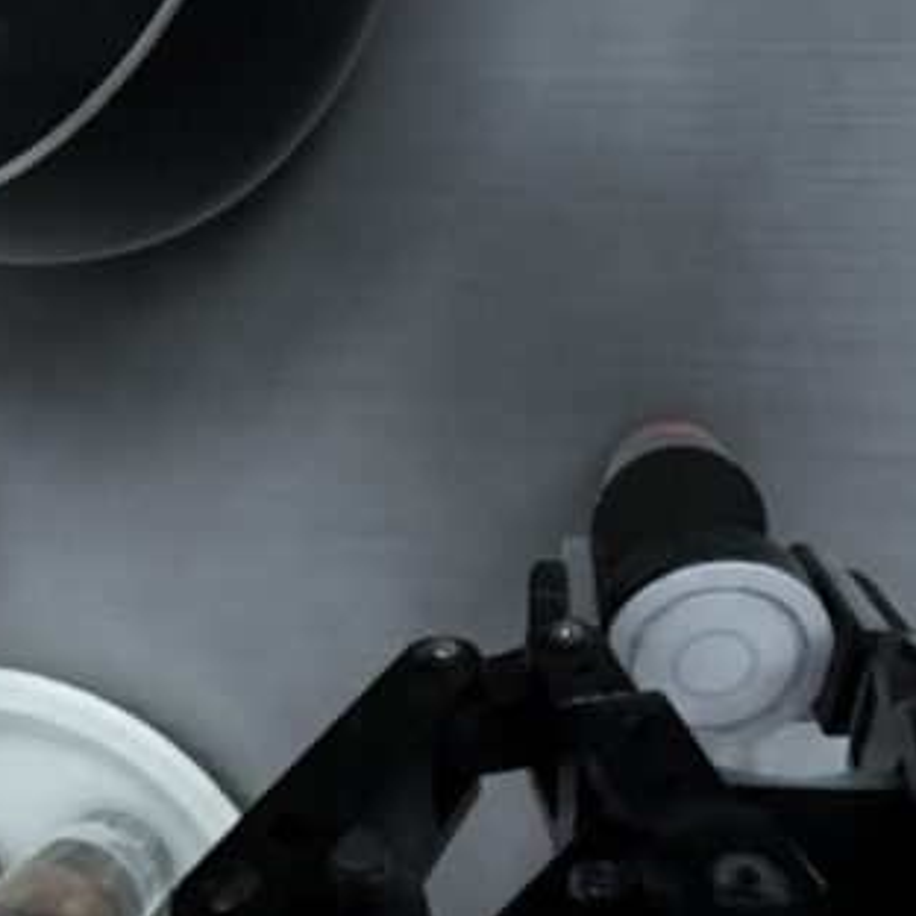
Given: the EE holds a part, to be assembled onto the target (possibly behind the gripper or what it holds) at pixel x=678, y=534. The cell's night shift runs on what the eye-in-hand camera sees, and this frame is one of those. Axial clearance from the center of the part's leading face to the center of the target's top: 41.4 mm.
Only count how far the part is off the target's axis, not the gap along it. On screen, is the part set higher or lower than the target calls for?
lower
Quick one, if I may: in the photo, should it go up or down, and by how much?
Up, 8.5 mm
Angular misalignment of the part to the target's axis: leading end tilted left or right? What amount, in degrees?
7° left
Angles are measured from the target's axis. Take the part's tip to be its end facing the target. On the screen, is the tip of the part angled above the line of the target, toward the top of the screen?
Yes
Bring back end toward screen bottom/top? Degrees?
Toward screen top, 17°
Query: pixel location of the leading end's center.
(702,623)
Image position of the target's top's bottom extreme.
(673,618)
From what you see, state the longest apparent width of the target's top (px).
178
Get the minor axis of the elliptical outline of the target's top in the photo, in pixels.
169
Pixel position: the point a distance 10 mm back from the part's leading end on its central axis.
(712,655)
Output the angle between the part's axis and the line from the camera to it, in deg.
36
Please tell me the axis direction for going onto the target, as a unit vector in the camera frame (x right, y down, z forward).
[0.14, -0.30, 0.94]
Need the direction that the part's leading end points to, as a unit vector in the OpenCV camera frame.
[0.01, -0.57, 0.82]
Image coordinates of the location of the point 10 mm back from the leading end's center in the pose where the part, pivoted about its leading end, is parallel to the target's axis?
(706,640)
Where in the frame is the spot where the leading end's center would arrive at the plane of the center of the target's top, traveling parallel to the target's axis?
(690,570)
